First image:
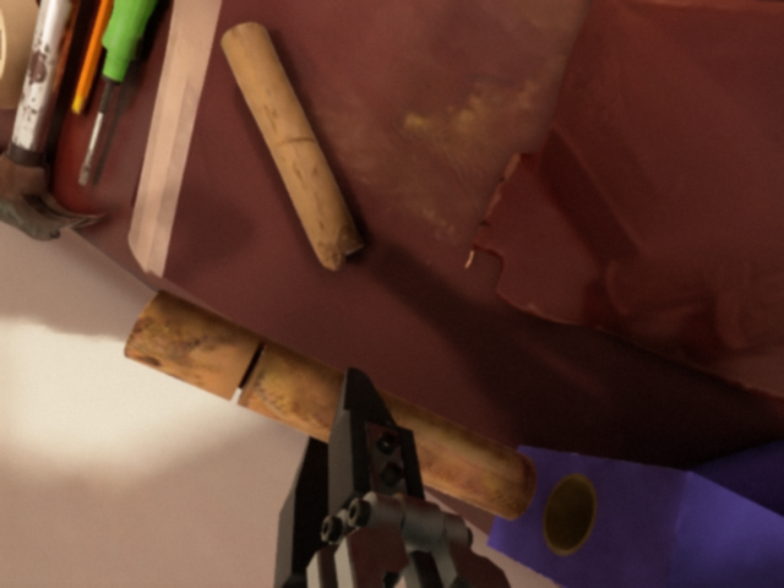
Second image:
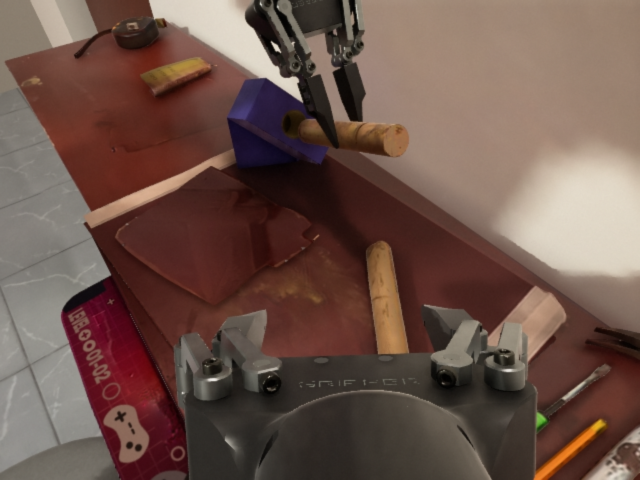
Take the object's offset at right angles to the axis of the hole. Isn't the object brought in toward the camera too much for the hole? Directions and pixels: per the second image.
No
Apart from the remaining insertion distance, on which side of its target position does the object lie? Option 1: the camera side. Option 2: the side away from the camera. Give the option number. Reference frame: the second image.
2
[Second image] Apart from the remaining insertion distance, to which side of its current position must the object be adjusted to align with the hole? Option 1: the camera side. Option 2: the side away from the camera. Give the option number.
1
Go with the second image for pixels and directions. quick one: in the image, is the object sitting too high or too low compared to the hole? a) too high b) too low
b
